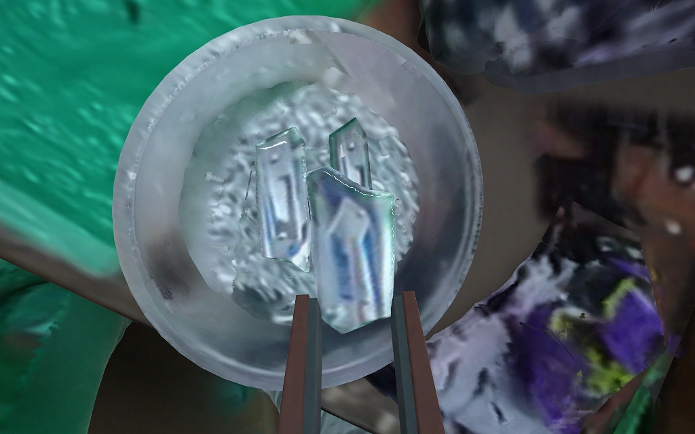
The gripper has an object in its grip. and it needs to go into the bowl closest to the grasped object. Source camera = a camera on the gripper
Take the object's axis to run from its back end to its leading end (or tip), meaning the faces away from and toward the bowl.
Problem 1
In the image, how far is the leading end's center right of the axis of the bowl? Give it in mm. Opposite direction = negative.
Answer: 5.9

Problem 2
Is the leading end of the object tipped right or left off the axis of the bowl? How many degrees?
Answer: 17° right

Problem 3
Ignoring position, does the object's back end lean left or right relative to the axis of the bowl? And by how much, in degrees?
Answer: 17° left

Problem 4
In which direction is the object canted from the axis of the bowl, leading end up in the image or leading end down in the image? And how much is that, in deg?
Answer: 1° up

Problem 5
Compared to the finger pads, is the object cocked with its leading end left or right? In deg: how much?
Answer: 1° left

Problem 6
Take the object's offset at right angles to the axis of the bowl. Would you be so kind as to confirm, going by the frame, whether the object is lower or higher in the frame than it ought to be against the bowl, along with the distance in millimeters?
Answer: Lower, 15.2 mm

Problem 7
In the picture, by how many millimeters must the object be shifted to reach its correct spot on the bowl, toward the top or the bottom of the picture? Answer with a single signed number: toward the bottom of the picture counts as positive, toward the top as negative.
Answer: -15.2 mm

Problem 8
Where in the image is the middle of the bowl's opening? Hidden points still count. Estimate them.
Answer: [327, 219]

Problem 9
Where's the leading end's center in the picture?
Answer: [352, 264]

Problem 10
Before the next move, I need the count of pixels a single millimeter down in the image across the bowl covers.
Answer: 2.5

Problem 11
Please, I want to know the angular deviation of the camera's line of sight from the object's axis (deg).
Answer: 19

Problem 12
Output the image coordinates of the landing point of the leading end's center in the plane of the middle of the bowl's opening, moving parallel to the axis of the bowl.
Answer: [342, 255]

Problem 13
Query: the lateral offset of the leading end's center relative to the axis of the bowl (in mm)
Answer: 16.3
